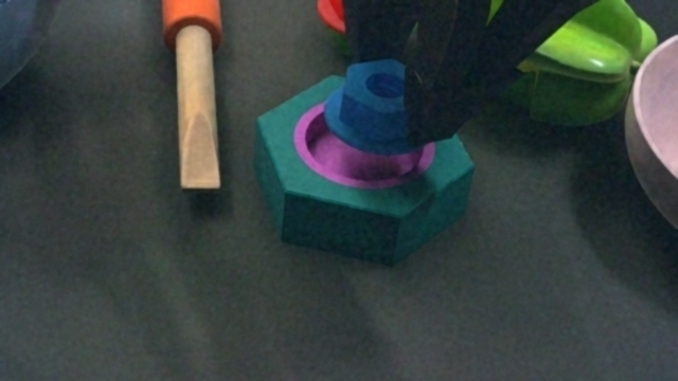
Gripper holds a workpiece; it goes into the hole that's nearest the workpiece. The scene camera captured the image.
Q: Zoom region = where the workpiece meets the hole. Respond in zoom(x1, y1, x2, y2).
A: zoom(260, 40, 550, 330)
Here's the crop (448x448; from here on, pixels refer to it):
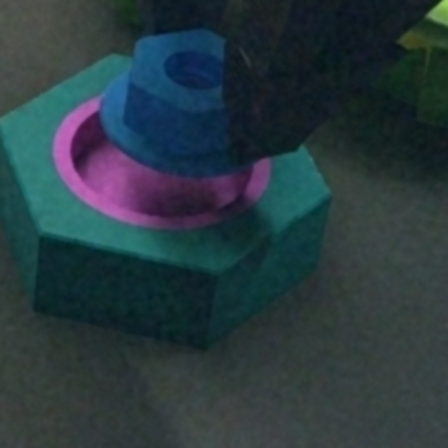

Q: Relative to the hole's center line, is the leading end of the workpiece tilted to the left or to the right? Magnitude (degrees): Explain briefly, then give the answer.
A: Leading end at [187, 122]
10 mm back along its center line: [194, 81]
If it were straight, that would be at [193, 82]
The difference has a component of 0.7 px to the right
At about 5.25 px/mm, that's 0.7 / 5.25 = 0.1 mm
Its back end leans asin(0.1 / 10) = 1° that way, so its leading end points to the left
So: 1° left

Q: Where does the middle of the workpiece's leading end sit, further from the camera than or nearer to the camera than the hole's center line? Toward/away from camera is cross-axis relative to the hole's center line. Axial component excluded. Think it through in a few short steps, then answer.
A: Leading end at [187, 122], hole at [162, 155]
Gap along the axis ≈ 7.1 mm
Pushed straight in, it lands at [183, 151]
Its miss has a component of 7.5 px further from the camera
Scale that way ≈ 3.26 px/mm
Offset = 7.5 / 3.26 = 2.3 mm
So: Further

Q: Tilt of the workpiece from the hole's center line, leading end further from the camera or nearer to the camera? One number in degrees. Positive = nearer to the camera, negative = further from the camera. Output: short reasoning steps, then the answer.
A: Leading end at [187, 122]
10 mm back along its center line: [194, 81]
If it were straight, that would be at [193, 82]
The difference has a component of 0.4 px further from the camera
At about 3.2 px/mm, that's 0.4 / 3.2 = 0.1 mm
Its back end leans asin(0.1 / 10) = 1° that way, so its leading end points nearer to the camera
So: 1

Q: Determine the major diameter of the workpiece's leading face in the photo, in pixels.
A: 179

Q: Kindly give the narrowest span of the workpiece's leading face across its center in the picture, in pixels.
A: 110

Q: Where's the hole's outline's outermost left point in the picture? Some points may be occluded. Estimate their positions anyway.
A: [71, 143]

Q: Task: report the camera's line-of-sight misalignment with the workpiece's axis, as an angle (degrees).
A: 52

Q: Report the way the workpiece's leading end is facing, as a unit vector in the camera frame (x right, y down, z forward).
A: [-0.11, 0.74, 0.66]
